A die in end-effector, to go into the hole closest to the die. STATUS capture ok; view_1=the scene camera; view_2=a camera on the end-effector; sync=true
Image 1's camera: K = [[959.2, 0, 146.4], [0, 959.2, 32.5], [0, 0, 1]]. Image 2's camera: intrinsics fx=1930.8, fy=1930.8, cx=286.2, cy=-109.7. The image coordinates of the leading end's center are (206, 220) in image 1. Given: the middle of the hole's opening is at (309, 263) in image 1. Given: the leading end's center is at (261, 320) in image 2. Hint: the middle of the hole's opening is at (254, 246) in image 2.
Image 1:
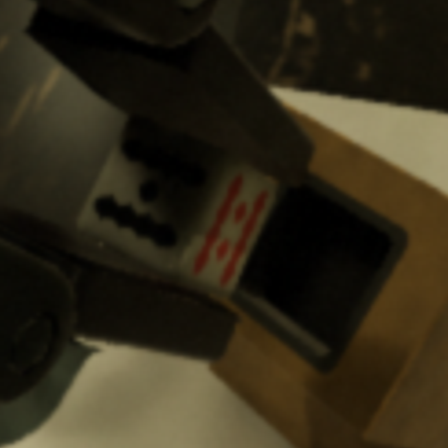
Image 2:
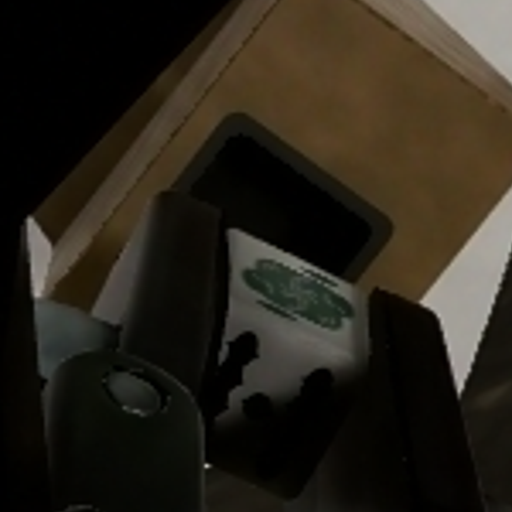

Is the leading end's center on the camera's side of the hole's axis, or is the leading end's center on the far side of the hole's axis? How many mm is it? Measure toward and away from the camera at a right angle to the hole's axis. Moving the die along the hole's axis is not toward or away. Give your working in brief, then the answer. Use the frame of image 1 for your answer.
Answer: Image 1: leading end at (206, 220), hole at (309, 263)
Image 2: leading end at (261, 320), hole at (254, 246)
Let g be the gap along the axis, d the offset away from image 1's camera, and s the offset downward in image 1
s ≈ 0.6 mm
In image 1 it looks 13.9 mm out along the axis: 0.49 g + 0.87 d = 13.9
In image 2 it looks 7.1 mm out along the axis: 0.33 g - 0.81 d - 0.48 s = 7.1
Solving: g = 25.9 mm, d = 1.4 mm
Answer: 1.4 mm to the far side
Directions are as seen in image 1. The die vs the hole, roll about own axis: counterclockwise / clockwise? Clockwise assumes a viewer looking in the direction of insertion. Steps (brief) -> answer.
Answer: Across its leading end, its midline runs from (180, 277) to (232, 165)
Matched to the hole, that would run from (173, 273) to (240, 169)
So it's rolled about 9° counterclockwise
Answer: counterclockwise
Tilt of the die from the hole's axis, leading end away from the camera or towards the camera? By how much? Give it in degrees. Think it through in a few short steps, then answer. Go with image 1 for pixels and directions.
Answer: If it were straight, the die would be seen about 35° from end-on
It's seen about 29° from end-on
Its back end leans 35 - 29 = 6° towards the camera, so its leading end points away from the camera
Answer: 6 degrees away
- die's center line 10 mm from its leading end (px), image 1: (171, 201)
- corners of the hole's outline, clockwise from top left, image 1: (295, 176), (396, 240), (324, 359), (229, 284)
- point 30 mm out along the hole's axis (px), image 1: (200, 212)
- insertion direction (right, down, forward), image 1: [0.58, 0.39, 0.72]
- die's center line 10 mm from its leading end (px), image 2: (261, 371)
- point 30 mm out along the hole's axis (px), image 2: (260, 351)
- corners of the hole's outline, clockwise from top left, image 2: (237, 128), (377, 229), (271, 363), (131, 264)
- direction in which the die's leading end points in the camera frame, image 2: [-0.01, -0.27, 0.96]
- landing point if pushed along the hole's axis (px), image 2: (256, 233)
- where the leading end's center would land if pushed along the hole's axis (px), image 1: (299, 263)
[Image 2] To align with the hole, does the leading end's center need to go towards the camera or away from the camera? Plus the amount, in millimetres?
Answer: 1.6 mm away
